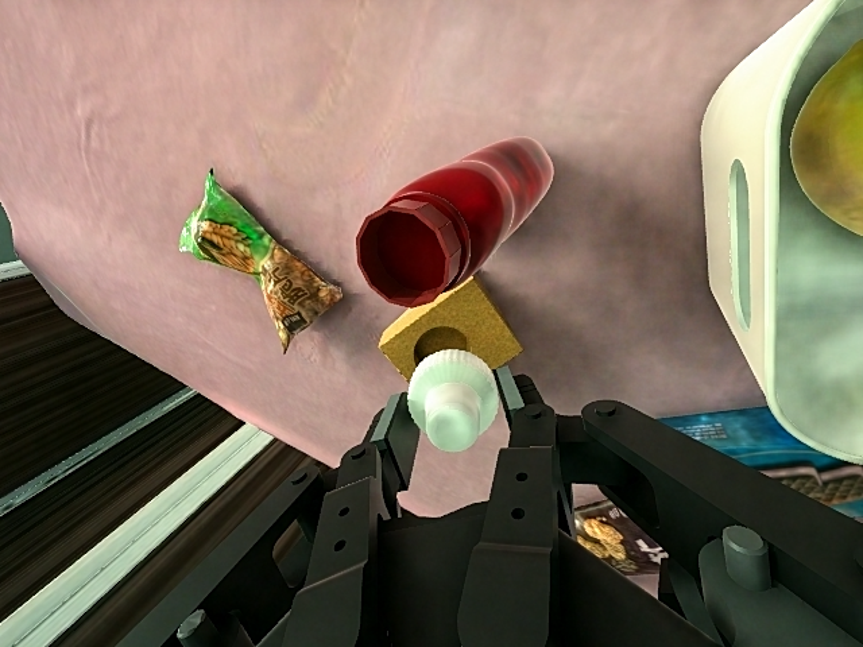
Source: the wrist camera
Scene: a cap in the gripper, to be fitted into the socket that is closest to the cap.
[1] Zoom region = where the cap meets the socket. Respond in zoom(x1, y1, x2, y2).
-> zoom(390, 220, 590, 420)
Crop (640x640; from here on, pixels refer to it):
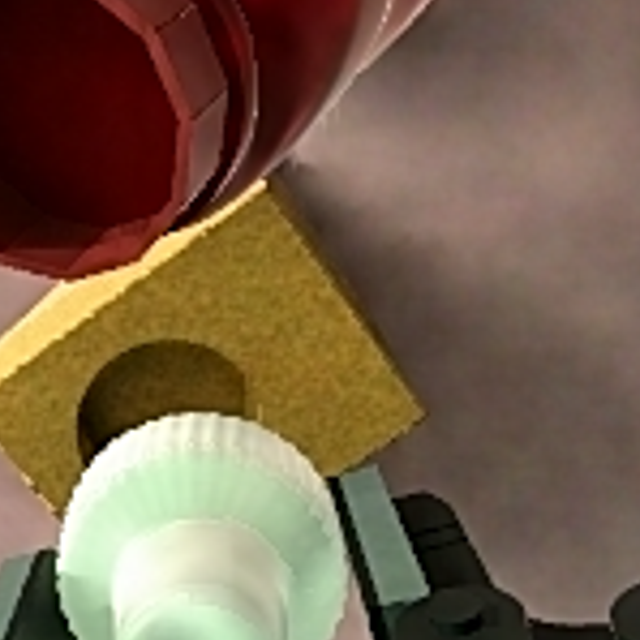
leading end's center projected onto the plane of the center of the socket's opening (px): (162, 375)
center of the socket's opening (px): (168, 429)
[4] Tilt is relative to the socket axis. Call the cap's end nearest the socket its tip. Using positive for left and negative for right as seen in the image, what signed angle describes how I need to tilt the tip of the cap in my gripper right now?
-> 6°
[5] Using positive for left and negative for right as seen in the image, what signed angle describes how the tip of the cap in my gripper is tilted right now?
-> -6°
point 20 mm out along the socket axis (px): (176, 464)
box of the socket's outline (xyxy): [75, 339, 261, 514]
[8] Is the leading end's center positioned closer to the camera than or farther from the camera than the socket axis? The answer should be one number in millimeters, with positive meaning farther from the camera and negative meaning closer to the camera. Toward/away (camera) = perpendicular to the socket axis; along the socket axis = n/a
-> -12.4
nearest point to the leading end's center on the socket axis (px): (209, 615)
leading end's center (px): (201, 538)
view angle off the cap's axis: 26 degrees
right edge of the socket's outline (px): (259, 408)
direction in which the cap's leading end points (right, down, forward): [0.07, -0.26, 0.96]
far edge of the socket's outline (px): (187, 512)
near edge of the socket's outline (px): (149, 342)
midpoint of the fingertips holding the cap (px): (207, 591)
